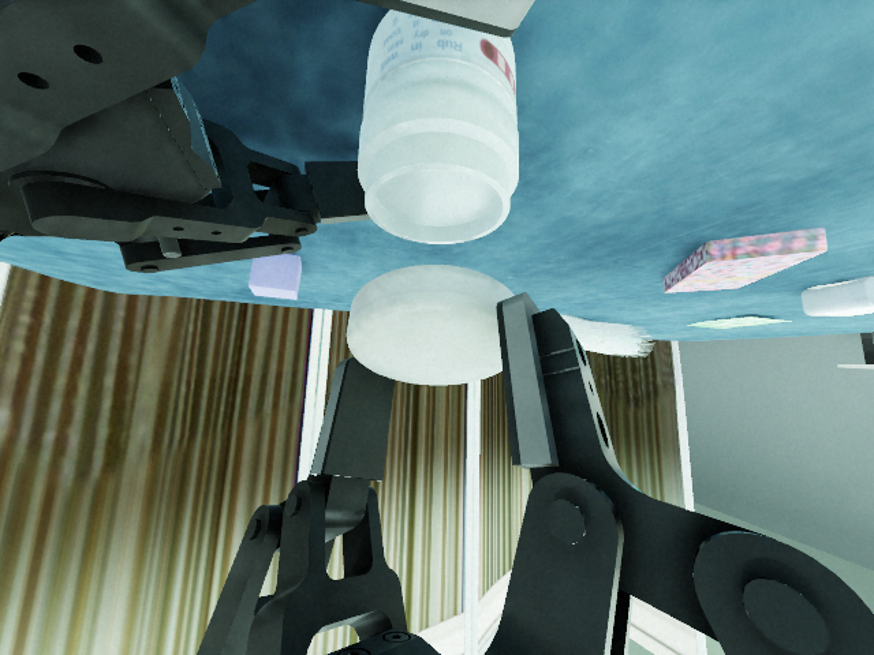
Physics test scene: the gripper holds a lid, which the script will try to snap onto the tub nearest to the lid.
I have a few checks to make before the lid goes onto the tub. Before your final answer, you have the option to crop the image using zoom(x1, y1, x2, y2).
zoom(280, 70, 600, 390)
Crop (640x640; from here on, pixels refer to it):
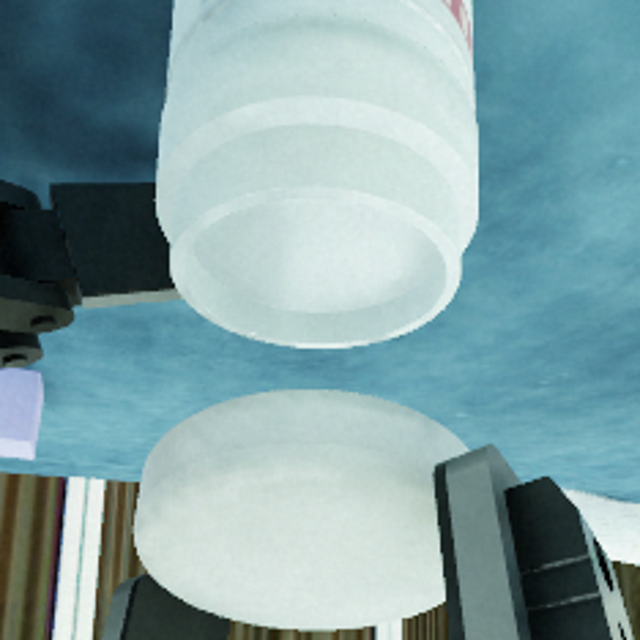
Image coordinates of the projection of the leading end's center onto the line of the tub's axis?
[308, 495]
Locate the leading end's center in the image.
[312, 506]
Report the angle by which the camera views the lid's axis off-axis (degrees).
57
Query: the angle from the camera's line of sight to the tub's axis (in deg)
60
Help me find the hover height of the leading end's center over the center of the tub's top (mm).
32.9
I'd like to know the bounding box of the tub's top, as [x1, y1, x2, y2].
[169, 189, 457, 348]
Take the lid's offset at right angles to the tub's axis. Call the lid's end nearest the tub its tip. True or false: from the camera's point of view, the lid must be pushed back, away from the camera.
False
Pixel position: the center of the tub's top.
[315, 288]
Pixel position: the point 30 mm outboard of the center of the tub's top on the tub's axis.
[309, 476]
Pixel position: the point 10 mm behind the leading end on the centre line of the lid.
[310, 559]
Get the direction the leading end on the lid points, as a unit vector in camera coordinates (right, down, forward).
[0.02, -0.84, 0.54]
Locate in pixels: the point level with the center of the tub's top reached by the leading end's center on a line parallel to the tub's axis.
[317, 322]
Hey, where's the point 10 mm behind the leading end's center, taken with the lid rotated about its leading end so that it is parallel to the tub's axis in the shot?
[310, 566]
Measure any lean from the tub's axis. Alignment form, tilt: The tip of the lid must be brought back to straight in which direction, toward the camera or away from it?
The tip must be brought back 25° toward the camera.
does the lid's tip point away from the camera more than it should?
yes
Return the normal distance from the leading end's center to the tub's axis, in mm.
11.2
